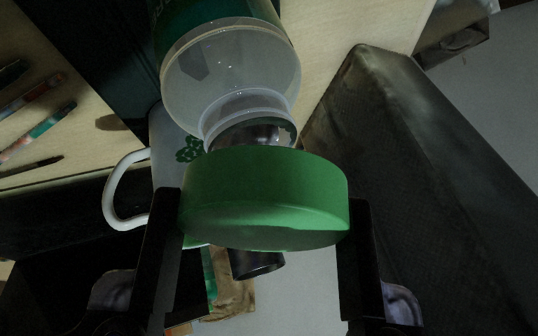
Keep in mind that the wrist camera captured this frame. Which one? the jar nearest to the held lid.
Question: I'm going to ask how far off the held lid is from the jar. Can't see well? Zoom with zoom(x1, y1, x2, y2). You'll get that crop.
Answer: zoom(40, 0, 360, 320)
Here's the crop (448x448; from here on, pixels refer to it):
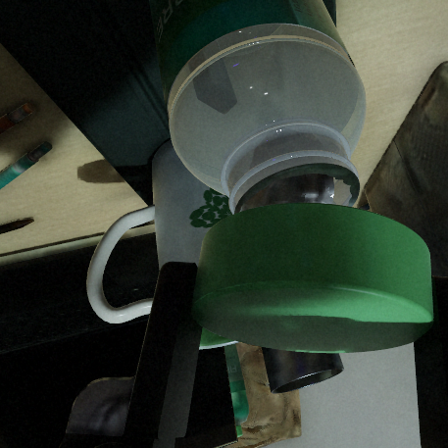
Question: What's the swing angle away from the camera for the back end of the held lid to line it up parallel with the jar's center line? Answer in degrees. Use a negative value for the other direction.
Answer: 3
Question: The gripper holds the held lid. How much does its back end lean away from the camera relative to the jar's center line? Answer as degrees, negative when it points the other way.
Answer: -3
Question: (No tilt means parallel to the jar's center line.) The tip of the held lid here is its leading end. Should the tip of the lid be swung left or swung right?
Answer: It should be swung left.
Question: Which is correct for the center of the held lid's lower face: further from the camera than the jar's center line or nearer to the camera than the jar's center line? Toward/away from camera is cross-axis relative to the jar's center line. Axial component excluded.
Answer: Nearer
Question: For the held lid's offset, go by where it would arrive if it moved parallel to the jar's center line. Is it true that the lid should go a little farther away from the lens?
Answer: Yes
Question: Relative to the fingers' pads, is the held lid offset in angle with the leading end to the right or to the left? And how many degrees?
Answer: 0 degrees
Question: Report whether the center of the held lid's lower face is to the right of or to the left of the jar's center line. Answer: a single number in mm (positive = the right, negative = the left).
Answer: 0
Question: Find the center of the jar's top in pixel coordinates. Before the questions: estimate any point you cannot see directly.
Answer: [299, 207]
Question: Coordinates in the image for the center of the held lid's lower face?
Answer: [315, 261]
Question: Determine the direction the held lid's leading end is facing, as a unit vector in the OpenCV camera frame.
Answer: [0.05, -0.88, 0.47]
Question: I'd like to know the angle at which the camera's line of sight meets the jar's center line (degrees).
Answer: 59
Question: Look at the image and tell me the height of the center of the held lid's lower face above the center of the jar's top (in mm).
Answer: 35
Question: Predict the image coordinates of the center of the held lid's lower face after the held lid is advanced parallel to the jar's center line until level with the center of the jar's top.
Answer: [283, 163]
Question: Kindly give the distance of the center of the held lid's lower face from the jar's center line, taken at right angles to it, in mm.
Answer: 29
